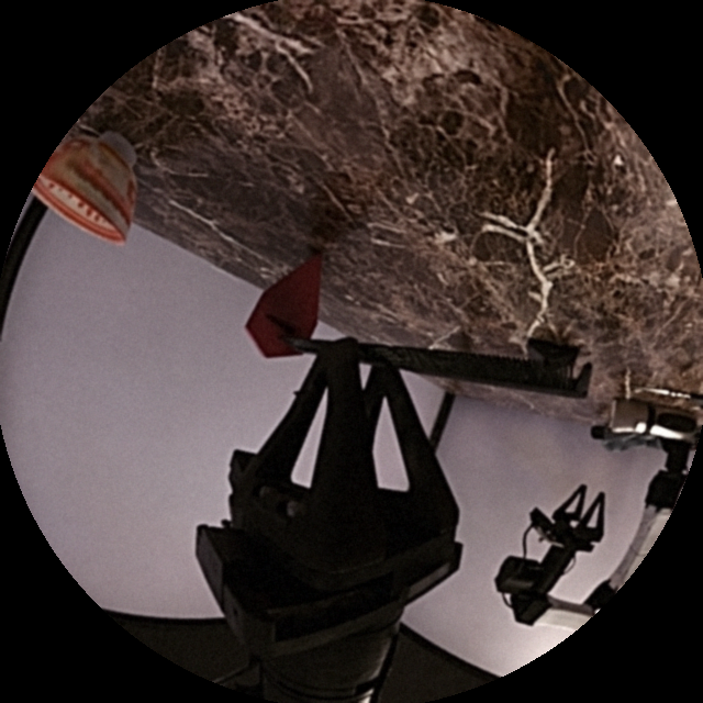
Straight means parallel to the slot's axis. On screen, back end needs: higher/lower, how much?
Higher, 2°
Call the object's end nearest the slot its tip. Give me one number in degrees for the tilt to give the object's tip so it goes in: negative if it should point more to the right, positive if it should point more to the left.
-9°
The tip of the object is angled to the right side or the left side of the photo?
It is angled to the left side.
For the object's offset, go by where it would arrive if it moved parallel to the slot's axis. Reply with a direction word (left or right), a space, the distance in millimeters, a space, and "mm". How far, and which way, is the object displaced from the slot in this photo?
right 5.3 mm
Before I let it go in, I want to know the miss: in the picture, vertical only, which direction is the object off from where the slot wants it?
Down
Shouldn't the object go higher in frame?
Yes
